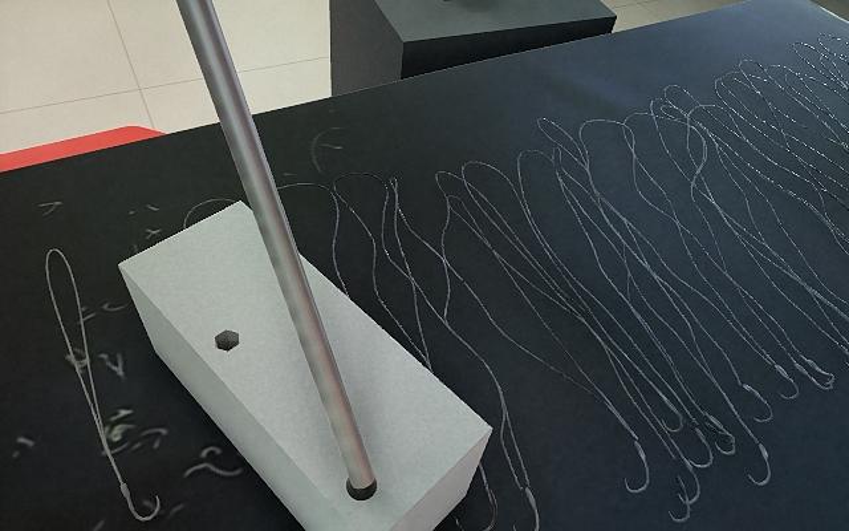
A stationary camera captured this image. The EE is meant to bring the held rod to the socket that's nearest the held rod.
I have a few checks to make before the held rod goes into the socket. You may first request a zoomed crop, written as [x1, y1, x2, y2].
[300, 360, 460, 520]
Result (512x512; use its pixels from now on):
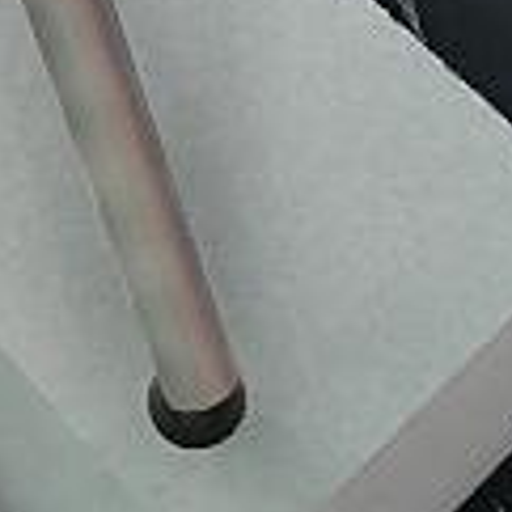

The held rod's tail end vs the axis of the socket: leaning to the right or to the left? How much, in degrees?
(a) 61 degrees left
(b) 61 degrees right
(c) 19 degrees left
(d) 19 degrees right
c

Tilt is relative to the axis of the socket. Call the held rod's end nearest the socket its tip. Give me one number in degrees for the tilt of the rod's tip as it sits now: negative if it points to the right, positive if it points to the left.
-19°

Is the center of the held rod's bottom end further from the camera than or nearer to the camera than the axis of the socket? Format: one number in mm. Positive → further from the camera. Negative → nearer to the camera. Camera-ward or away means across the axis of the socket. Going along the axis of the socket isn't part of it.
0.2

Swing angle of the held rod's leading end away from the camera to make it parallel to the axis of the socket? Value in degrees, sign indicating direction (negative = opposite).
29

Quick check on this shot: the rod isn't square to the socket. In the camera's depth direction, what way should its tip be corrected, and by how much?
Away from the camera, 29°
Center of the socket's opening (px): (197, 399)
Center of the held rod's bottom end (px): (203, 384)
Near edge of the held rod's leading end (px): (194, 413)
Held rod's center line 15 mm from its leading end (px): (135, 193)
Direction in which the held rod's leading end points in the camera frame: [0.24, 0.90, 0.36]
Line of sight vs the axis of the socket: 21 degrees
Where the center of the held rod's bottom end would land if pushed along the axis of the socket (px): (202, 396)
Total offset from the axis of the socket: 0.4 mm
